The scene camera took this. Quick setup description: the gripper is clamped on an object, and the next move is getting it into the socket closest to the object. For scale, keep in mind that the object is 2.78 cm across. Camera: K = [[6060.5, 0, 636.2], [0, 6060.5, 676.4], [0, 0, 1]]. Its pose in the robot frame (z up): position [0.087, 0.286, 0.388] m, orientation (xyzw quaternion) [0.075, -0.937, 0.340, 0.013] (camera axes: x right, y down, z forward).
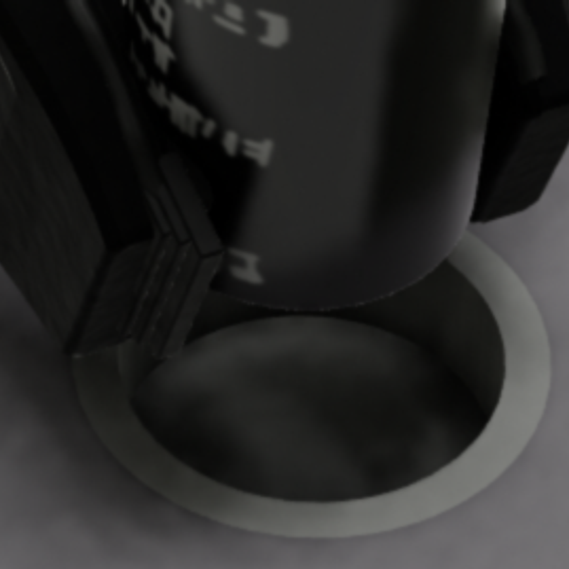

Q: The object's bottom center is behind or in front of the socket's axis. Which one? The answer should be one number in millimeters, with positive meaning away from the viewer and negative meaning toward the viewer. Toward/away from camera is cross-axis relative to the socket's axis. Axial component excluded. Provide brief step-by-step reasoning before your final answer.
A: Bottom at (292, 183), socket at (312, 356)
Gap along the axis ≈ 18.2 mm
Pushed straight in, it lands at (285, 344)
Its miss has a component of 10.4 px away from the viewer
Scale that way ≈ 9.37 px/mm
Offset = 10.4 / 9.37 = 1.1 mm
=> 1.1
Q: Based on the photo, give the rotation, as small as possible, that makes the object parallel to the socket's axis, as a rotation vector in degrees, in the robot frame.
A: [1, 3, 0]
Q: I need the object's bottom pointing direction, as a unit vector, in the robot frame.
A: [0.05, -0.02, -1.00]
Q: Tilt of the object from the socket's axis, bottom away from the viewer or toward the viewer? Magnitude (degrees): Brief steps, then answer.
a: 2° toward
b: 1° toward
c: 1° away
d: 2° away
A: If it were straight, the object would be seen about 44° from end-on
It's seen about 43° from end-on
Its back end leans 44 - 43 = 1° toward the viewer, so its bottom points away from the viewer
=> c
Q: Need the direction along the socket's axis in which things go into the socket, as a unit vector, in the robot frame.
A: [0.00, 0.00, -1.00]
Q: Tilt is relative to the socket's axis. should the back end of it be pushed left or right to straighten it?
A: left
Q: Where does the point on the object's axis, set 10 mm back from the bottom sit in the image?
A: (303, 93)
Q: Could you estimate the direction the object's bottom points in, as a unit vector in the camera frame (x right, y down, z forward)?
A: [-0.13, 0.61, 0.78]
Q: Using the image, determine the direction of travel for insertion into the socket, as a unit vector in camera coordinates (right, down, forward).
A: [-0.08, 0.64, 0.77]
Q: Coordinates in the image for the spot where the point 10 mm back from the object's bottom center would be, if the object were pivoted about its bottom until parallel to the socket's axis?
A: (297, 90)
